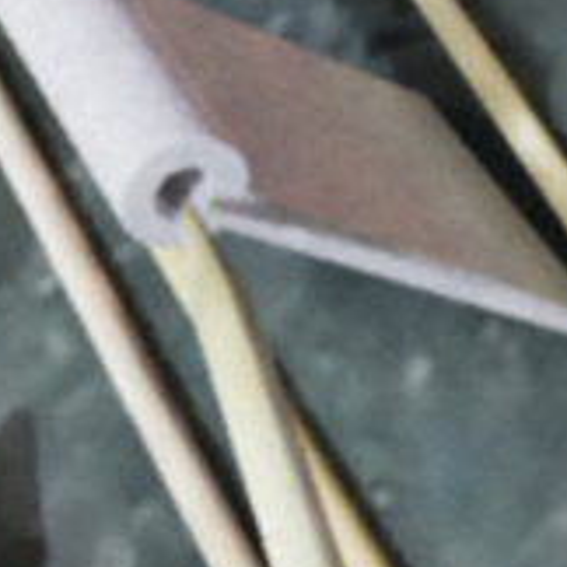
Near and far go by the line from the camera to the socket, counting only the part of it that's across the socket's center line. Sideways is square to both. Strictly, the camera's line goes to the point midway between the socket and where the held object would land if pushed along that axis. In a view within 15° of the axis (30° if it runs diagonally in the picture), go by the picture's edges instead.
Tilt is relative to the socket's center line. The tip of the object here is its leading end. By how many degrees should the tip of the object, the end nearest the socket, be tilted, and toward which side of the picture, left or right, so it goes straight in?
7° to the left
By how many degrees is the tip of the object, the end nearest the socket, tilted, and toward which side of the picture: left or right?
7° to the right
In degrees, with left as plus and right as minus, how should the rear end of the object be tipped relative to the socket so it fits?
-7°
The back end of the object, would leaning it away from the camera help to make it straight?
Yes
